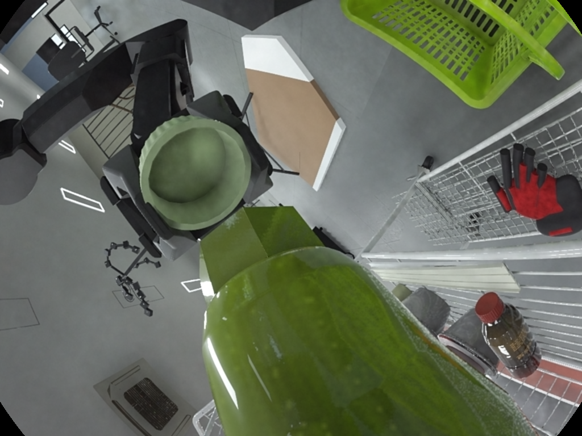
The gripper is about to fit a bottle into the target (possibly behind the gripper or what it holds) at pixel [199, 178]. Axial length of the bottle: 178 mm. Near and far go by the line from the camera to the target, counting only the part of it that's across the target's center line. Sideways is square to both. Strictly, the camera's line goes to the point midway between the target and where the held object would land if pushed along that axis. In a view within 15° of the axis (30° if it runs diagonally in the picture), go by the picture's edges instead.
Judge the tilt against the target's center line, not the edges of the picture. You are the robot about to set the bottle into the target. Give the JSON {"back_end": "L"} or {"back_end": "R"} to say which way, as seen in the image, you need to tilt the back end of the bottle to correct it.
{"back_end": "R"}

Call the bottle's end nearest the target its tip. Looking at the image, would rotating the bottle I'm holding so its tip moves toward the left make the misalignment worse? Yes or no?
No

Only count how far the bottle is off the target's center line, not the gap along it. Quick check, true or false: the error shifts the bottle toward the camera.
False

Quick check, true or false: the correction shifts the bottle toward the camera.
True

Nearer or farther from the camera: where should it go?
nearer
